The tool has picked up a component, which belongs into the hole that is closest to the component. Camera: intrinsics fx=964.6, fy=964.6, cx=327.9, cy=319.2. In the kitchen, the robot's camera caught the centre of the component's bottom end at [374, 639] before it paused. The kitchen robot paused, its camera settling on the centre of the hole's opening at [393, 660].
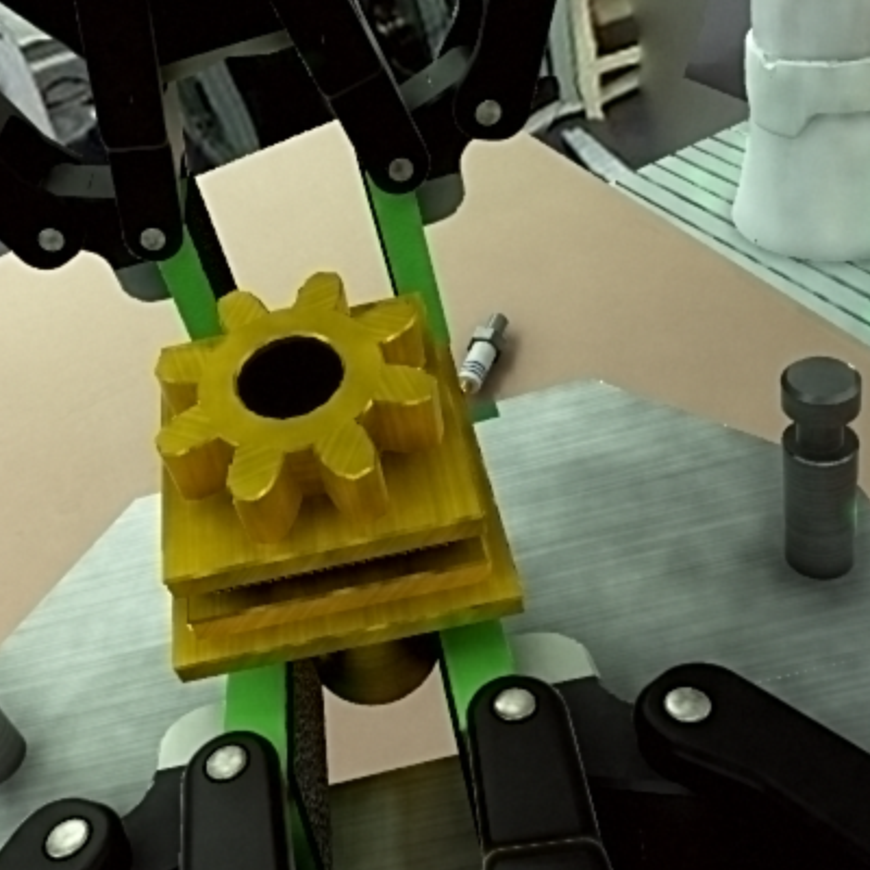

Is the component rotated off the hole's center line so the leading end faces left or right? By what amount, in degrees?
left, 2°
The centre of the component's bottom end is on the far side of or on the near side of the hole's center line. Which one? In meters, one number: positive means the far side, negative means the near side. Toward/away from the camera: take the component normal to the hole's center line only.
0.0030
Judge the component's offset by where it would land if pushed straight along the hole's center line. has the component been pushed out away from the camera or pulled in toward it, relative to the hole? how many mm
pushed out away from the camera, 3.0 mm
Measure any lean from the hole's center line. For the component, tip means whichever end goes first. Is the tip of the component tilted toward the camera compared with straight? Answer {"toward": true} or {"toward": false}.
{"toward": false}
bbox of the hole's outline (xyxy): [282, 549, 531, 792]
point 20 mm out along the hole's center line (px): [363, 581]
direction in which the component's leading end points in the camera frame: [0.18, 0.68, 0.71]
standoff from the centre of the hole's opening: 0.0029 m
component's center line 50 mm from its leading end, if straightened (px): [284, 415]
